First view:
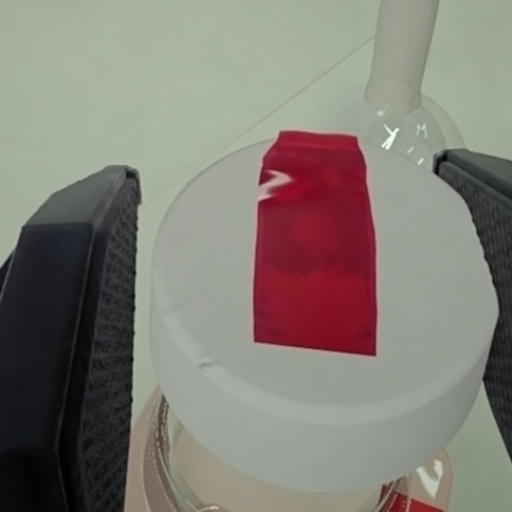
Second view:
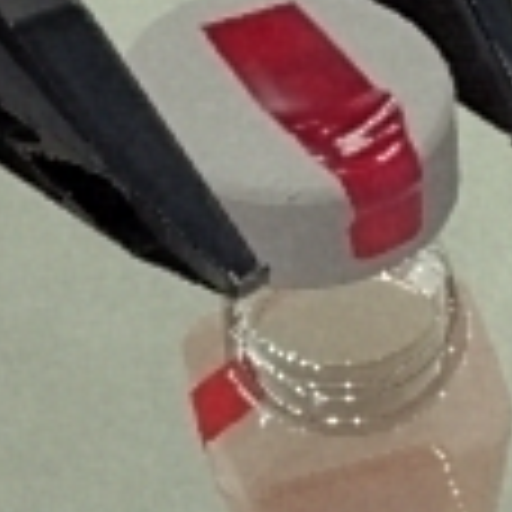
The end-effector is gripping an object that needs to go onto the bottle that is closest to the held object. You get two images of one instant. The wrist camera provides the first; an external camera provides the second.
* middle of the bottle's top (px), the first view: (280, 414)
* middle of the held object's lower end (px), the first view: (315, 324)
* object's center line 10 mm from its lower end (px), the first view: (321, 276)
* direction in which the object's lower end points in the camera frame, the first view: [0.01, 0.72, 0.69]
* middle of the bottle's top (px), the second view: (342, 276)
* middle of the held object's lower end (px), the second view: (306, 170)
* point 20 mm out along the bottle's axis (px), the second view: (332, 185)
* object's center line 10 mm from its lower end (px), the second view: (296, 109)
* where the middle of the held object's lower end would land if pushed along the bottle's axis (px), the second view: (322, 282)
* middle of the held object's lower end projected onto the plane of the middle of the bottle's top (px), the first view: (303, 418)
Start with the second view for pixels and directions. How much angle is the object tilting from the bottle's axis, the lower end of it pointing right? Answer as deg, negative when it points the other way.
0
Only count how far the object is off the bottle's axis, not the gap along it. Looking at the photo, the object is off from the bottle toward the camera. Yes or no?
Yes
